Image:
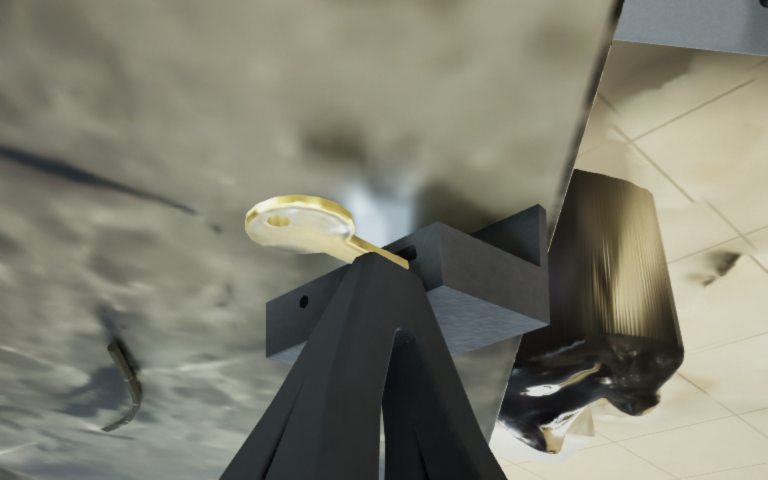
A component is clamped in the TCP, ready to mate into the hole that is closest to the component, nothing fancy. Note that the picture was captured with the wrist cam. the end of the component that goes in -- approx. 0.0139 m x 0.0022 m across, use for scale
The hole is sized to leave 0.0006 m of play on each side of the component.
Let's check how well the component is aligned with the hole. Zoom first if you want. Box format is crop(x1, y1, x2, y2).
crop(210, 120, 550, 460)
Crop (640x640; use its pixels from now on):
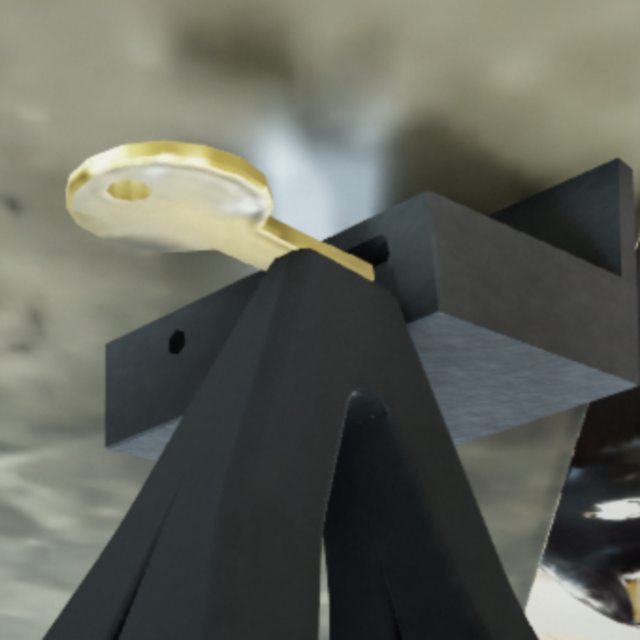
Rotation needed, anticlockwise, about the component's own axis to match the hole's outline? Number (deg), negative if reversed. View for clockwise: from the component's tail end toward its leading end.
+1
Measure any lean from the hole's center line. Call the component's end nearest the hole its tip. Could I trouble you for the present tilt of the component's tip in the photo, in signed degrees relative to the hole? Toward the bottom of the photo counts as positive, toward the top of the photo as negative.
+3°
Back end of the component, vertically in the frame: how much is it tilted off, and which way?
3°, up
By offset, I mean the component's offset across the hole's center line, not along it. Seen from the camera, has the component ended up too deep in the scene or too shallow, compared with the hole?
Too shallow
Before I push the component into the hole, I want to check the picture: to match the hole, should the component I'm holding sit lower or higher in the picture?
higher
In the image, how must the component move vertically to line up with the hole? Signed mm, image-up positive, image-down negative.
+0.9 mm
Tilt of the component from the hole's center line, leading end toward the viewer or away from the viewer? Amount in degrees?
1 degree toward
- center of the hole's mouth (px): (338,268)
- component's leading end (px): (353,282)
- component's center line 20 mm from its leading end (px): (211,219)
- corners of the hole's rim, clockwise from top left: (289,276), (387,231), (390,259), (291,304)
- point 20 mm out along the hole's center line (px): (203,218)
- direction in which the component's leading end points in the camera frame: [0.69, 0.33, 0.65]
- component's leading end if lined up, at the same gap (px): (306,256)
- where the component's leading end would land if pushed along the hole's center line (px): (386,294)
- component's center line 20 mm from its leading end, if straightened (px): (210,230)
